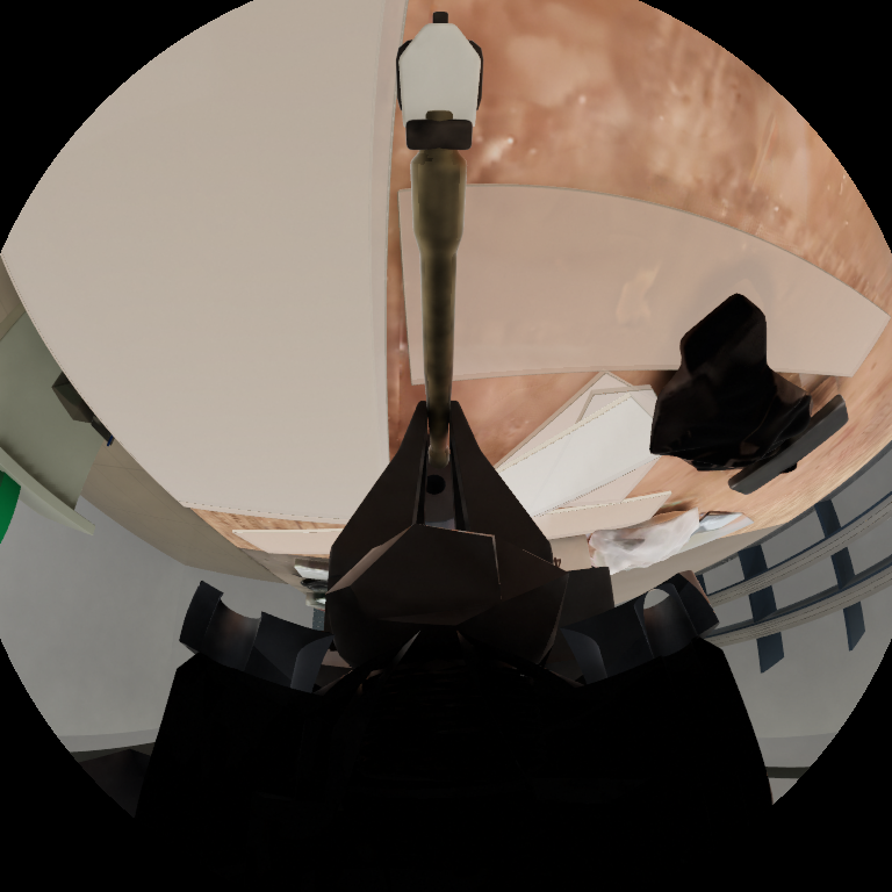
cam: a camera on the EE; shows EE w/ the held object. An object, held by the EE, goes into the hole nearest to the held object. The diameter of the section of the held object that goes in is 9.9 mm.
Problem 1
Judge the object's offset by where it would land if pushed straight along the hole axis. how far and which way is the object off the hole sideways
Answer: 2.3 mm right

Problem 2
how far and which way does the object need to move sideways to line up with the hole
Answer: 2.3 mm left

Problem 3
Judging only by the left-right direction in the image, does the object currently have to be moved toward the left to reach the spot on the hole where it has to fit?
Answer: Yes

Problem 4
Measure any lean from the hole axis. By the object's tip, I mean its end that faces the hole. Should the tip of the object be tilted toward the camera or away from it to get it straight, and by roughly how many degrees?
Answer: Toward the camera, 4.2°

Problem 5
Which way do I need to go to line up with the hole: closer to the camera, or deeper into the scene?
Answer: Closer to the camera.

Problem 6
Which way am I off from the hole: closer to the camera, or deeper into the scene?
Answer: Deeper into the scene.
